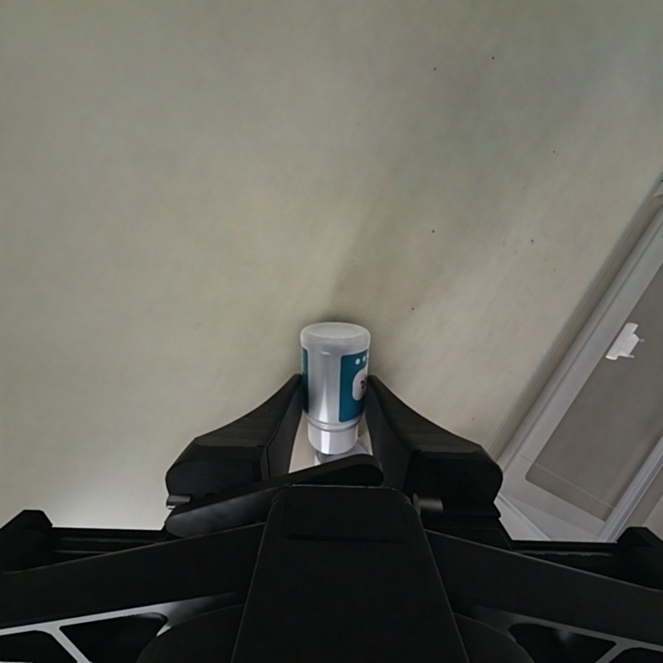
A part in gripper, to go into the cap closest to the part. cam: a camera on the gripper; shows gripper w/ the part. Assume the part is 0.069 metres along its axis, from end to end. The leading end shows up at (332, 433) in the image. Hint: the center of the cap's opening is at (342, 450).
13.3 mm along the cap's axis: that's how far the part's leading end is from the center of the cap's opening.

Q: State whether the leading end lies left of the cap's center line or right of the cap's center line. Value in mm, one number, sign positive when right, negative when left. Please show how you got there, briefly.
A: Leading end at (332, 433), cap at (342, 450)
Gap along the axis ≈ 13.3 mm
Pushed straight in, it lands at (332, 451)
Its miss has a component of 10.3 px left
Scale that way ≈ 1.54 px/mm
Offset = 10.3 / 1.54 = 6.7 mm
Answer: -6.7

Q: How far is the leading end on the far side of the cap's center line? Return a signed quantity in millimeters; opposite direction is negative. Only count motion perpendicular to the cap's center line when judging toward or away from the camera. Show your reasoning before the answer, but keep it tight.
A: Leading end at (332, 433), cap at (342, 450)
Gap along the axis ≈ 13.3 mm
Pushed straight in, it lands at (332, 451)
Its miss has a component of 2.1 px towards the camera
Scale that way ≈ 1.15 px/mm
Offset = 2.1 / 1.15 = 1.8 mm
Answer: -1.8

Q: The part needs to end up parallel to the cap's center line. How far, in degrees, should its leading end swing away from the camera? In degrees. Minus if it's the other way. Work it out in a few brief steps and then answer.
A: If it were straight, the part would be seen about 54° from end-on
It's seen about 47° from end-on
Its rear end leans 54 - 47 = 7° towards the camera, so its leading end points away from the camera
Answer: -7
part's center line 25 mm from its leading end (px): (333, 399)
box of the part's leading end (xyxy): [308, 416, 357, 454]
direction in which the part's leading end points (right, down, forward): [-0.02, 0.96, 0.27]
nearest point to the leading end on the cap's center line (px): (343, 431)
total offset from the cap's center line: 6.9 mm
